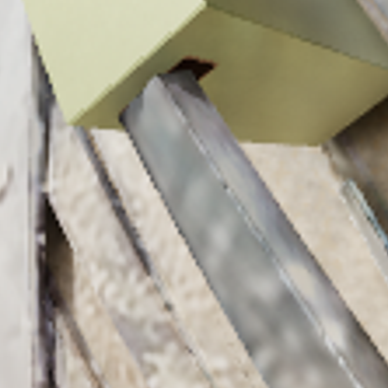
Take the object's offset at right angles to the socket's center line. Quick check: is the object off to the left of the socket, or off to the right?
It's off to the left.
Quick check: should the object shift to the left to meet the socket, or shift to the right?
It should shift to the right.
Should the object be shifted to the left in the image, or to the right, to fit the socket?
It should be shifted to the right.
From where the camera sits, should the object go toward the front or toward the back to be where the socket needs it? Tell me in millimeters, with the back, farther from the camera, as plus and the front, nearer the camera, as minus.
+3.5 mm
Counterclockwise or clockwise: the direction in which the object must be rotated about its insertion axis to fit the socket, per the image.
clockwise
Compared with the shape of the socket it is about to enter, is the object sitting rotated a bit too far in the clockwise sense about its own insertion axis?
No
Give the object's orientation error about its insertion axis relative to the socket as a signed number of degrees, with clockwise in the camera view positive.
-16°
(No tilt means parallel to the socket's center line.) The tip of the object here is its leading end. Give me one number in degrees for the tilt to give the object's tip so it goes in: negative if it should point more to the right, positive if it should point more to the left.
-5°
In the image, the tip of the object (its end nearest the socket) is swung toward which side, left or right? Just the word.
left
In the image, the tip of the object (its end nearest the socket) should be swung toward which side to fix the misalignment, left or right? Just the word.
right
